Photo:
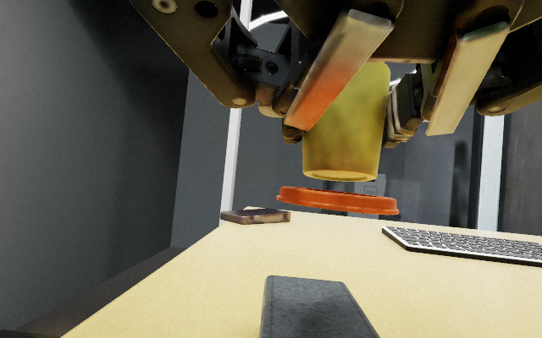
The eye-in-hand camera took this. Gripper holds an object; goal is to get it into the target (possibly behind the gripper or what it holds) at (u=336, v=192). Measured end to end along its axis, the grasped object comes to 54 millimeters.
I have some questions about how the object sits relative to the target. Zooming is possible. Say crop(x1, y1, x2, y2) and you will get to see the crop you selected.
crop(250, 30, 440, 220)
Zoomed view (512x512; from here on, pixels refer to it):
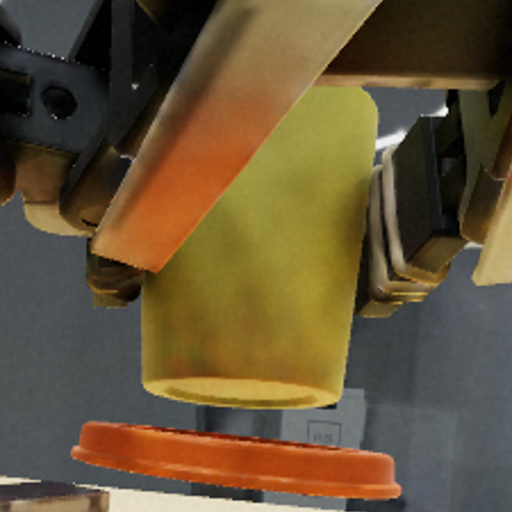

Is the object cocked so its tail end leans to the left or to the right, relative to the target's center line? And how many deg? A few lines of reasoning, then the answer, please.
Lower end at (239, 395)
30 mm back along its center line: (248, 240)
If it were straight, that would be at (253, 235)
The difference has a component of 4.2 px to the left
At about 5.39 px/mm, that's 4.2 / 5.39 = 0.8 mm
Its tail end leans asin(0.8 / 30) = 2° that way, so its lower end points to the right
=> 2 degrees left

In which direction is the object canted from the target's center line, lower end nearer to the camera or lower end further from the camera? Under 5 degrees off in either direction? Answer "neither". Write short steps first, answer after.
If it were straight, the object would be seen about 92° from end-on
It's seen about 99° from end-on
Its tail end leans 99 - 92 = 7° further from the camera, so its lower end points nearer to the camera
=> nearer

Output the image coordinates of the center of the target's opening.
(233, 438)

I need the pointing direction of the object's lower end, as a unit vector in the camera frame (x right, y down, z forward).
[-0.10, 0.98, -0.16]

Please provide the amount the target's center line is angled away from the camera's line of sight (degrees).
89

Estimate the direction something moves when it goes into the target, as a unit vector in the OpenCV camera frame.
[-0.10, 0.99, -0.03]

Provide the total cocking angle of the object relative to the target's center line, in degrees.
7
